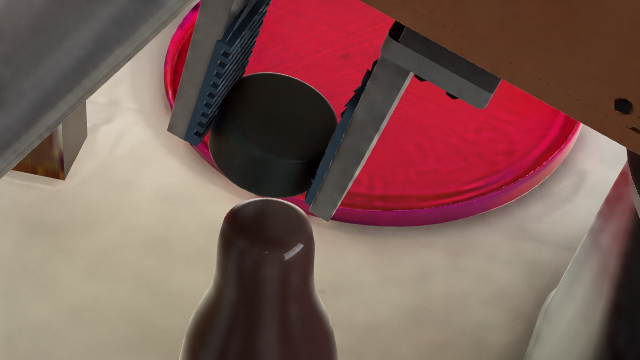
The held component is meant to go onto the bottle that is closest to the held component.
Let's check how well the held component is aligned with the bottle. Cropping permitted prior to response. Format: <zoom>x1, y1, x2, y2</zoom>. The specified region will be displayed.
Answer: <zoom>150, 70, 400, 320</zoom>
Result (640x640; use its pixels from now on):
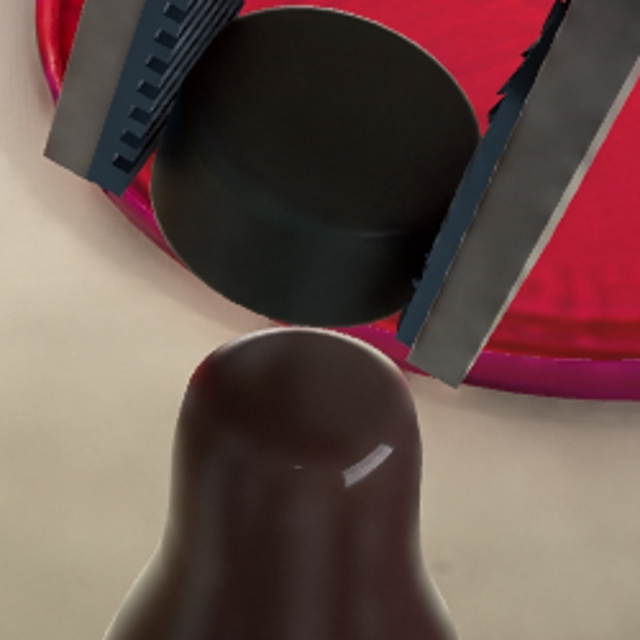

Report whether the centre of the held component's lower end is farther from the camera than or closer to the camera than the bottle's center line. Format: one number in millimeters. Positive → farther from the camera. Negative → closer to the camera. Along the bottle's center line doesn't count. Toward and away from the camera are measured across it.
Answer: -2.4

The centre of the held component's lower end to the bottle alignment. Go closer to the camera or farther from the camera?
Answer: Farther

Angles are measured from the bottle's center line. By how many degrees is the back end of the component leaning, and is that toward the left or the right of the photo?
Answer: 13°, toward the right.

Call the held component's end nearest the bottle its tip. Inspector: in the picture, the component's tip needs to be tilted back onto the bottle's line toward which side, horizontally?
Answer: Right

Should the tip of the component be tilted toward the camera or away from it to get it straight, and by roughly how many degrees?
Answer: Toward the camera, 6°
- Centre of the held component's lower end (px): [297, 213]
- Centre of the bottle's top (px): [300, 389]
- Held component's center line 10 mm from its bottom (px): [322, 148]
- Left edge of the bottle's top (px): [201, 384]
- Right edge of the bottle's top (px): [400, 395]
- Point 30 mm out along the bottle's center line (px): [313, 176]
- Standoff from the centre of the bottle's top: 26.9 mm
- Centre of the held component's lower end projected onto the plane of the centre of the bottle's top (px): [286, 404]
